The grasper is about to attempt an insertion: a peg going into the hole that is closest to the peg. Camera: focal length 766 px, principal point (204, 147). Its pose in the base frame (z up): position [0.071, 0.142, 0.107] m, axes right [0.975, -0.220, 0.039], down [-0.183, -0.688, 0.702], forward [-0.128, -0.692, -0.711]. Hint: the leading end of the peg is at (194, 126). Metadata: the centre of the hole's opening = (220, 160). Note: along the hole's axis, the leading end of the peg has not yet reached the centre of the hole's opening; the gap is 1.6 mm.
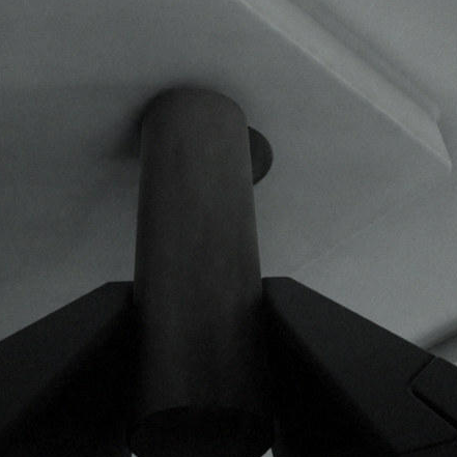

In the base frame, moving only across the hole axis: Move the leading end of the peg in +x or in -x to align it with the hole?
+x

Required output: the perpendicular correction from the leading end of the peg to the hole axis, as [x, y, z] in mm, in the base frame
[2.0, -9.9, 0.0]

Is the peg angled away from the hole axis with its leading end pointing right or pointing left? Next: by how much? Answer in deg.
Right, 1°

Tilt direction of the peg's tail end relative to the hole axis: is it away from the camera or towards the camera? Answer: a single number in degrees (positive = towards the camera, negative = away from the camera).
0

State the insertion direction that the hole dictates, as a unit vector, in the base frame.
[0.00, 0.00, -1.00]

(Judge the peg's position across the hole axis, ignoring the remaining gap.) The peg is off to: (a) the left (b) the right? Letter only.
a

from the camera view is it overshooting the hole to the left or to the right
to the left

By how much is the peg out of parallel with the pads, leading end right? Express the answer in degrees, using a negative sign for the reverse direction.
0

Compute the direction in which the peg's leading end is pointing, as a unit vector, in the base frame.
[0.02, 0.00, -1.00]

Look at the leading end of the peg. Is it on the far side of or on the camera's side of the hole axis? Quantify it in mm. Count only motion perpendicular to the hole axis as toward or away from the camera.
Camera's side, 9.4 mm

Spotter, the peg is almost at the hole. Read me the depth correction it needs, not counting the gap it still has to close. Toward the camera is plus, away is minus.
-9.4 mm
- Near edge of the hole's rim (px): (218, 122)
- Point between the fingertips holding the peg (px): (209, 302)
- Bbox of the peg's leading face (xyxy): [142, 86, 247, 163]
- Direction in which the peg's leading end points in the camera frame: [-0.02, -0.71, 0.71]
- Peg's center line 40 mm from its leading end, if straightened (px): (205, 364)
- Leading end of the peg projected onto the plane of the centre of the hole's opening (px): (194, 119)
